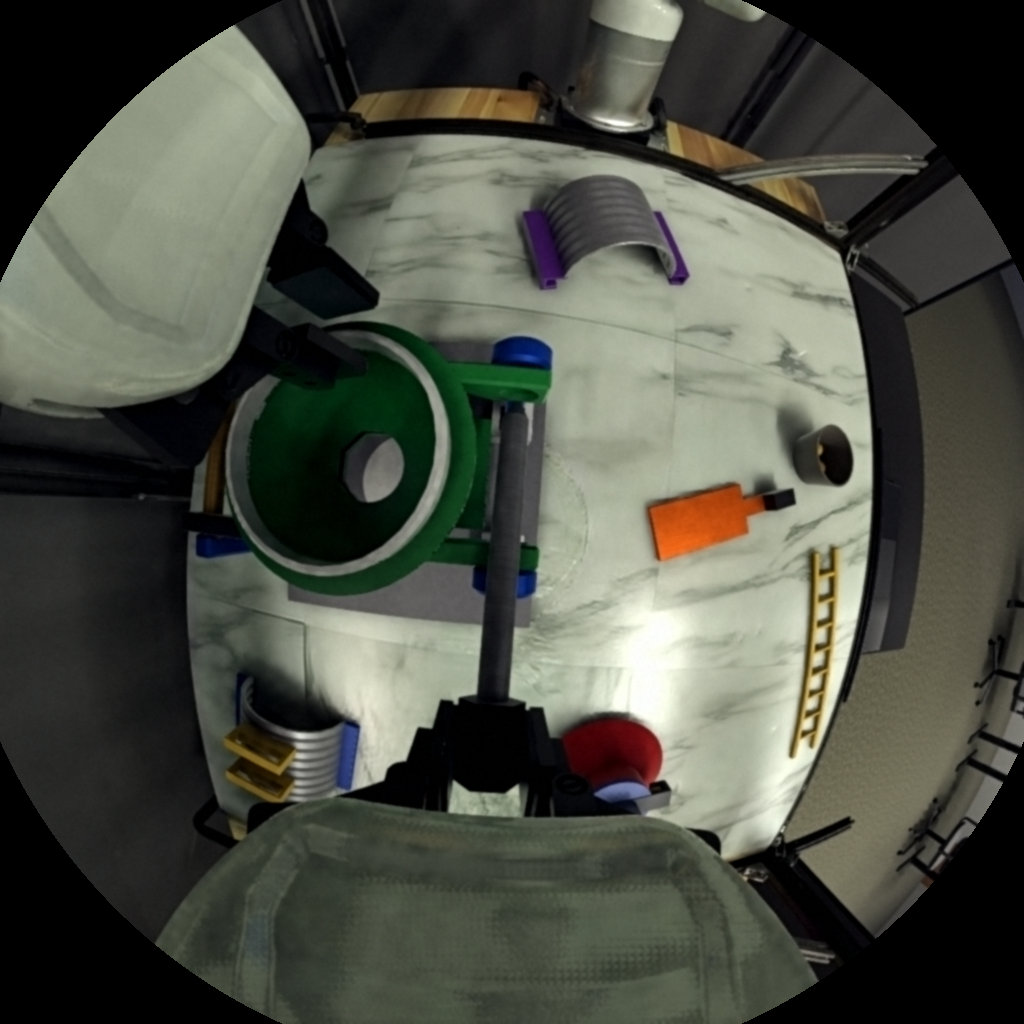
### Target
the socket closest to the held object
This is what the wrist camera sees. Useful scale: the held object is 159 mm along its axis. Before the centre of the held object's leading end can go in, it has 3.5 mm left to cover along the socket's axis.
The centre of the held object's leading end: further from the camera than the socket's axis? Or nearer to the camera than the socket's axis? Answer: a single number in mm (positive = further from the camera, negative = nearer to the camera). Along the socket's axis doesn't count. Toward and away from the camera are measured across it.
1.9
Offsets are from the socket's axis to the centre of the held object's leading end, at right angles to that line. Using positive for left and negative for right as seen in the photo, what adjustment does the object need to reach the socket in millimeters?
-0.7 mm
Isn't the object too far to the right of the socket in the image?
No
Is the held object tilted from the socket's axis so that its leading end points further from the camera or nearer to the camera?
Further
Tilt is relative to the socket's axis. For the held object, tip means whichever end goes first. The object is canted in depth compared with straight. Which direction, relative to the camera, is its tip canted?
Away from the camera
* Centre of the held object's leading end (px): (516, 402)
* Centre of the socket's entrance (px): (519, 394)
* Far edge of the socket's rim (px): (518, 400)
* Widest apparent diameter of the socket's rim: 36 px
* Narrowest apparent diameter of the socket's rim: 11 px
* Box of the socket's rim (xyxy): [501, 388, 537, 400]
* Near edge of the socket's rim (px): (519, 388)
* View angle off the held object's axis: 56°
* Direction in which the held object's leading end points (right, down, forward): [0.08, -0.95, 0.31]
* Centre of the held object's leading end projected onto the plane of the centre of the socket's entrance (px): (517, 395)
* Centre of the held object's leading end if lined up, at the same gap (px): (518, 401)
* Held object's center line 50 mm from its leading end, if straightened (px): (508, 513)
